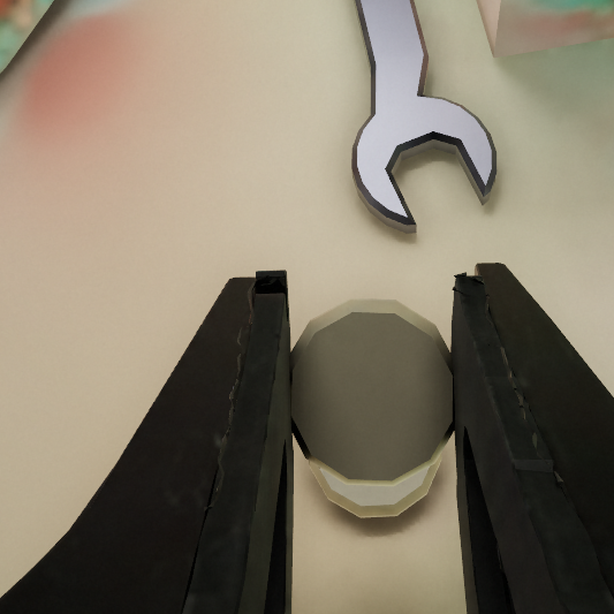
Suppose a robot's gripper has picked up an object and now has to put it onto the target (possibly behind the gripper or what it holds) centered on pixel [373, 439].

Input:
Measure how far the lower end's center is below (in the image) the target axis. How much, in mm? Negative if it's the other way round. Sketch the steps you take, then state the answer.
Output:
Lower end at (370, 383), target at (373, 439)
Gap along the axis ≈ 32.1 mm
Pushed straight on, it lands at (378, 457)
Its miss has a component of 18.0 px toward the bottom of the picture
Scale that way ≈ 9.0 px/mm
Offset = 18.0 / 9.0 = 2.0 mm
Final answer: 2.0
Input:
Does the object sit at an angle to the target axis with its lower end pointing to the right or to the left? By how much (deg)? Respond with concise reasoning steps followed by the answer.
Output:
Lower end at (370, 383)
10 mm back along its center line: (373, 411)
If it were straight, that would be at (367, 352)
The difference has a component of 4.2 px to the right
At about 11.83 px/mm, that's 4.2 / 11.83 = 0.4 mm
Its back end leans asin(0.4 / 10) = 2° that way, so its lower end points to the left
Final answer: 2° left
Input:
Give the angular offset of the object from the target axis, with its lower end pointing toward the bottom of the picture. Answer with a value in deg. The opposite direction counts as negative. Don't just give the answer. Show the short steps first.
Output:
Lower end at (370, 383)
10 mm back along its center line: (373, 411)
If it were straight, that would be at (367, 352)
The difference has a component of 55.8 px toward the bottom of the picture
At about 12.18 px/mm, that's 55.8 / 12.18 = 4.6 mm
Its back end leans asin(4.6 / 10) = 27° that way, so its lower end points toward the top of the picture
Final answer: -27
